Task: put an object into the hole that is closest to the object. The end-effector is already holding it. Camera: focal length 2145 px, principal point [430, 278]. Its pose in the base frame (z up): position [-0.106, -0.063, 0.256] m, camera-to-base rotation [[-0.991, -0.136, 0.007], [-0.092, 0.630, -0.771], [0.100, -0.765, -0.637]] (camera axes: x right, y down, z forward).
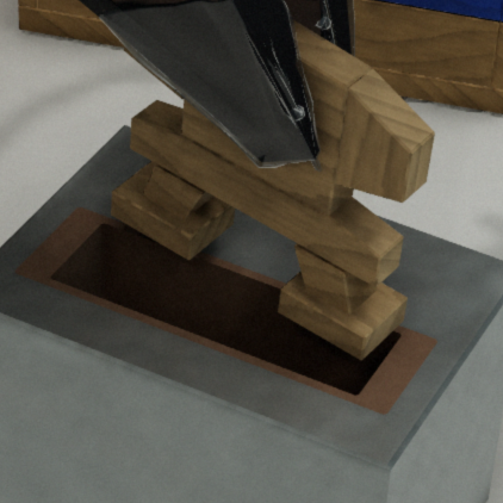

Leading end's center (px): [255, 267]
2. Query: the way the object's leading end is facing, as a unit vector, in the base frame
[0.04, -0.06, -1.00]
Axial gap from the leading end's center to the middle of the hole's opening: 3.4 mm
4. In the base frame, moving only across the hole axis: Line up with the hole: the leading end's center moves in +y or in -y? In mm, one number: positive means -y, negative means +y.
-5.5
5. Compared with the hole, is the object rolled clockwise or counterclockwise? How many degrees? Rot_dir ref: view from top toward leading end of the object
Clockwise, 9.1 degrees
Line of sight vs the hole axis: 49.2 degrees
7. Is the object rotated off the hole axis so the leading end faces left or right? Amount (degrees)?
Left, 1.8 degrees
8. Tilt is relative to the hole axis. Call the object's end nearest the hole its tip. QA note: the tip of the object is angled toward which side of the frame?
Left
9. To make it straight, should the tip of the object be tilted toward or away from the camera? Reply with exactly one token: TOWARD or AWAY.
TOWARD
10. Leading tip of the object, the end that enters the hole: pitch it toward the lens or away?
Toward the lens
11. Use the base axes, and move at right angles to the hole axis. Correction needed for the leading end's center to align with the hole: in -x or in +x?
+x
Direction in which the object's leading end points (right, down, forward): [-0.13, 0.72, 0.68]
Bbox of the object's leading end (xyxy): [109, 179, 404, 362]
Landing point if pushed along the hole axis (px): [254, 285]
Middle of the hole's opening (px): [225, 306]
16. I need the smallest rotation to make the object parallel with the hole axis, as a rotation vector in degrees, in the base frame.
[3, 2, 0]
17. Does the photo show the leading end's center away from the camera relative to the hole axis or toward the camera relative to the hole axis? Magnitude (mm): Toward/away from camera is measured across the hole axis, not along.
Away, 5.0 mm
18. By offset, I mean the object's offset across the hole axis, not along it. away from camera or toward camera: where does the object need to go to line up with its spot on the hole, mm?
toward camera, 5.0 mm
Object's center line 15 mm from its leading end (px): [263, 191]
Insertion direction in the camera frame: [-0.10, 0.76, 0.64]
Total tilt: 4.1 degrees
